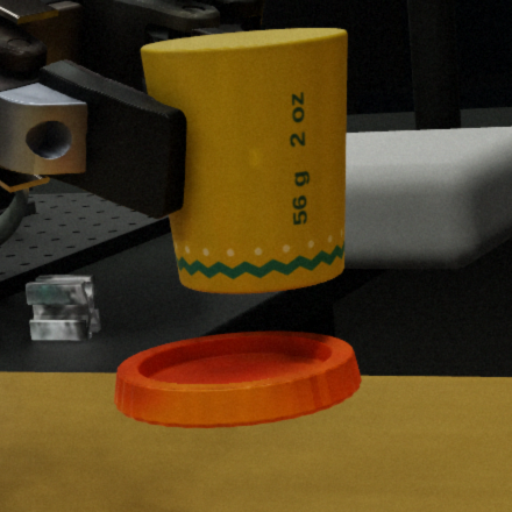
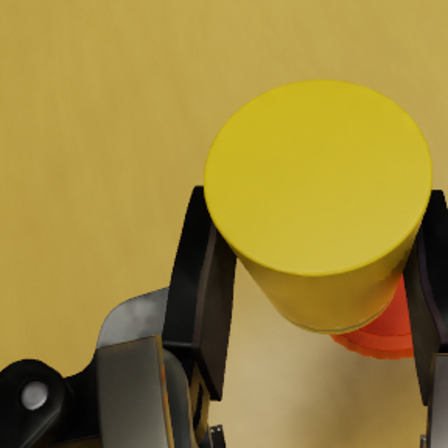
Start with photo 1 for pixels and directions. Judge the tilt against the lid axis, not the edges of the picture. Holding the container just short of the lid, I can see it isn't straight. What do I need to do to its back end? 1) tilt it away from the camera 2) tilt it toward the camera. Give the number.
1
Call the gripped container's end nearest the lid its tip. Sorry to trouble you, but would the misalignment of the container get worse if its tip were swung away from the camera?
Yes
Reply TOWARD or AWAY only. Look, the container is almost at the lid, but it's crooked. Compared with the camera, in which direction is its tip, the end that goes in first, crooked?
AWAY
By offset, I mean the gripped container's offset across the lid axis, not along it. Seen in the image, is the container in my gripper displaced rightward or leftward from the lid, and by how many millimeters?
Rightward, 7 mm
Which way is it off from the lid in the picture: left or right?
Right
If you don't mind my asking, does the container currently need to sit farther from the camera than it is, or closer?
closer
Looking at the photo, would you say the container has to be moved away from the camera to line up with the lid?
No
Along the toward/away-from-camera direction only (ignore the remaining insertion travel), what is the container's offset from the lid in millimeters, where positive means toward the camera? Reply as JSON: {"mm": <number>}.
{"mm": -15}
